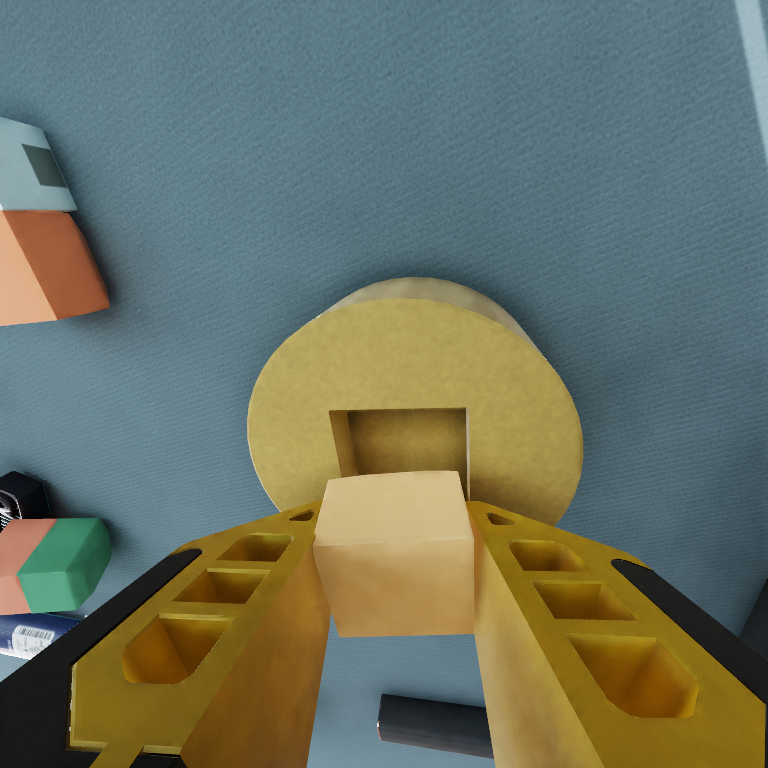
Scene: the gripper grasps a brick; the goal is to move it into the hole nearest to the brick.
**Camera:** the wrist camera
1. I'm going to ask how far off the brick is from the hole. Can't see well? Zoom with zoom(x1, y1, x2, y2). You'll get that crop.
zoom(180, 290, 530, 640)
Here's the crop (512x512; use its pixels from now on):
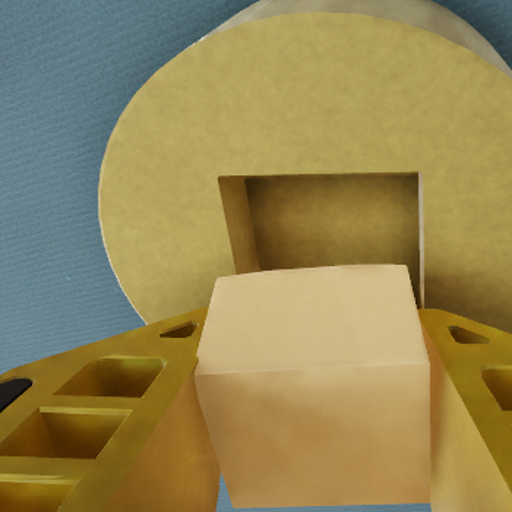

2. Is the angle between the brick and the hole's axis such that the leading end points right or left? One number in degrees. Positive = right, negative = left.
-7

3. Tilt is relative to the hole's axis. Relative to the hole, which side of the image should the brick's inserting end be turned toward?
Right

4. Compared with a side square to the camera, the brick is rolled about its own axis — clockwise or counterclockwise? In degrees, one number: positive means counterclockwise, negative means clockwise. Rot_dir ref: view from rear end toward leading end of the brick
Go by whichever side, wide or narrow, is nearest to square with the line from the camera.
6

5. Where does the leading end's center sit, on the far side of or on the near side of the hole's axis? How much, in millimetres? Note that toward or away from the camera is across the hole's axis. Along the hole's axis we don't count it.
far side, 10.0 mm

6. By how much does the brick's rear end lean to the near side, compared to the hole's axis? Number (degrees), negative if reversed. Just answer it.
-1
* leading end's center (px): (319, 318)
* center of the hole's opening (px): (324, 258)
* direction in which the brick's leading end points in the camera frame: [0.04, -0.44, 0.90]
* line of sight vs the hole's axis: 39 degrees
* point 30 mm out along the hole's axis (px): (300, 394)
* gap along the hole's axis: 5.5 mm
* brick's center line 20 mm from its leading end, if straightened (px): (304, 414)
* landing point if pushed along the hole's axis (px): (323, 298)
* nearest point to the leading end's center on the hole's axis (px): (321, 277)
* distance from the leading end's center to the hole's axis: 10.1 mm
